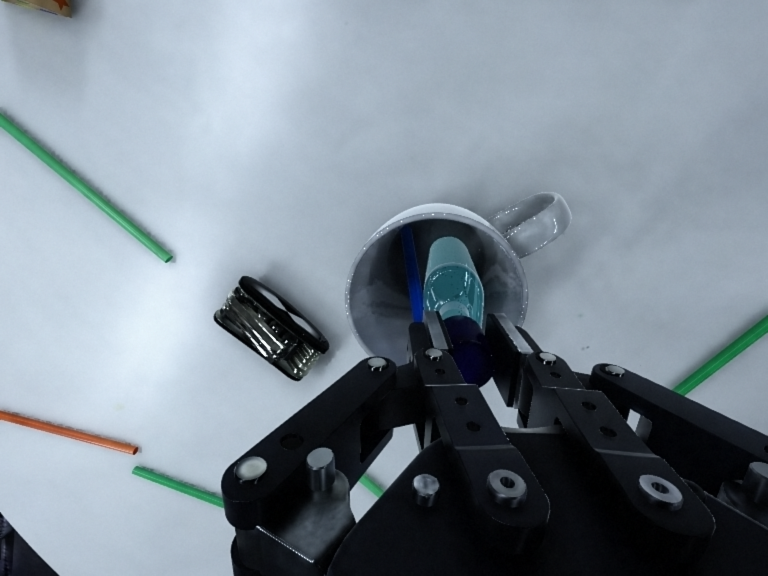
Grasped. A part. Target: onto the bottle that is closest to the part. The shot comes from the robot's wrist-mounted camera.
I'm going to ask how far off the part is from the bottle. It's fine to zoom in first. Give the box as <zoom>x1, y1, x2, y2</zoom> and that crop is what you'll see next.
<zoom>400, 280, 510, 390</zoom>
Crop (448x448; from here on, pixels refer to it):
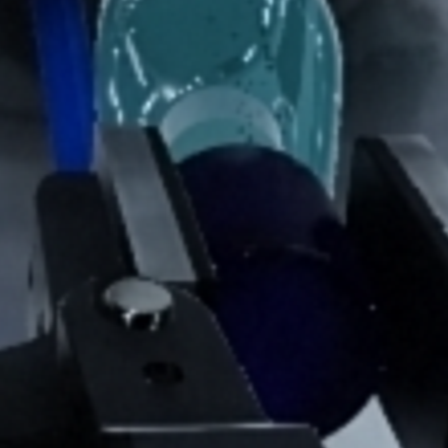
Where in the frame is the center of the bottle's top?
(219, 145)
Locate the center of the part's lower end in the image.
(236, 232)
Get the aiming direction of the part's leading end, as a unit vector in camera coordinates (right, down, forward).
[0.06, -0.34, 0.94]
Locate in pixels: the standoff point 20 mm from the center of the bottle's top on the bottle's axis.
(225, 213)
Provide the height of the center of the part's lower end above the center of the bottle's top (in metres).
0.0193
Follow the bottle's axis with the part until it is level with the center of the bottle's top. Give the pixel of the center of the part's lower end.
(229, 165)
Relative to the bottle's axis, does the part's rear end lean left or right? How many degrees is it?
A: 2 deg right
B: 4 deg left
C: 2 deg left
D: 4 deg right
D
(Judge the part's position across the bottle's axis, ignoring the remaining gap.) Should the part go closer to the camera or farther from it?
Closer
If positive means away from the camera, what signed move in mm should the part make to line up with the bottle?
-2.7 mm
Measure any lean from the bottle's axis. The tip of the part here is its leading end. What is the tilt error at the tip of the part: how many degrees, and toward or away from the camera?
2° toward the camera
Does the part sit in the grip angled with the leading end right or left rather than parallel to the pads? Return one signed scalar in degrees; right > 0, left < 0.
3
